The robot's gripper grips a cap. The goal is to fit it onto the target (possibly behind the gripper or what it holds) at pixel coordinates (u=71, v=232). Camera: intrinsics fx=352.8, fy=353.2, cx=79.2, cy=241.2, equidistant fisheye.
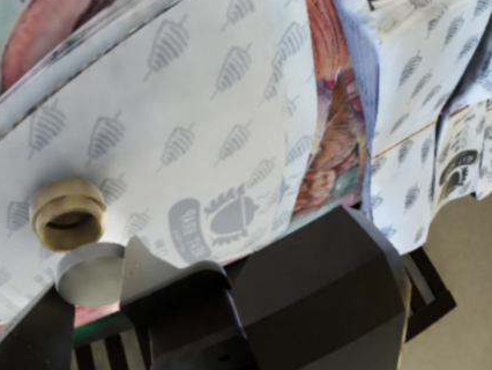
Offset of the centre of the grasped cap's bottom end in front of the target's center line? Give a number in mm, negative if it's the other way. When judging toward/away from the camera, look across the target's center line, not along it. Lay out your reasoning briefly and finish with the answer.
Leading end at [96, 270], target at [71, 232]
Gap along the axis ≈ 20.6 mm
Pushed straight on, it lands at [88, 236]
Its miss has a component of 7.8 px away from the viewer
Scale that way ≈ 1.26 px/mm
Offset = 7.8 / 1.26 = 6.2 mm
Final answer: -6.2
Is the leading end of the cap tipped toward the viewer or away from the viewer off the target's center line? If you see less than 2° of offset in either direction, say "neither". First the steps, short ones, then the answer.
If it were straight, the cap would be seen about 58° from end-on
It's seen about 52° from end-on
Its tail end leans 58 - 52 = 6° toward the viewer, so its leading end points away from the viewer
Final answer: Away
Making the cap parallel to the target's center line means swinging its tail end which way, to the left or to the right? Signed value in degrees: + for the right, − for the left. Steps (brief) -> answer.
Leading end at [96, 270]
10 mm back along its center line: [100, 287]
If it were straight, that would be at [101, 288]
The difference has a component of 0.9 px to the left
At about 2.22 px/mm, that's 0.9 / 2.22 = 0.4 mm
Its tail end leans asin(0.4 / 10) = 2° that way, so its leading end points to the right
Final answer: +2
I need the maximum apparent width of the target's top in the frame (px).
69 px
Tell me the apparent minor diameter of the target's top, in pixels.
44 px
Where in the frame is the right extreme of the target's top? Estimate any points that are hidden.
[105, 224]
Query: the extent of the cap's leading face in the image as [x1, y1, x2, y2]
[54, 241, 137, 294]
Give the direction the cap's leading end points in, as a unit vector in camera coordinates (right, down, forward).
[-0.12, -0.72, 0.68]
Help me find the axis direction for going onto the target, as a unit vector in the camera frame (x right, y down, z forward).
[-0.18, -0.78, 0.61]
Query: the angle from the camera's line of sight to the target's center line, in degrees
51°
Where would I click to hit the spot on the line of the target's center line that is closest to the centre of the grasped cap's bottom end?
[79, 266]
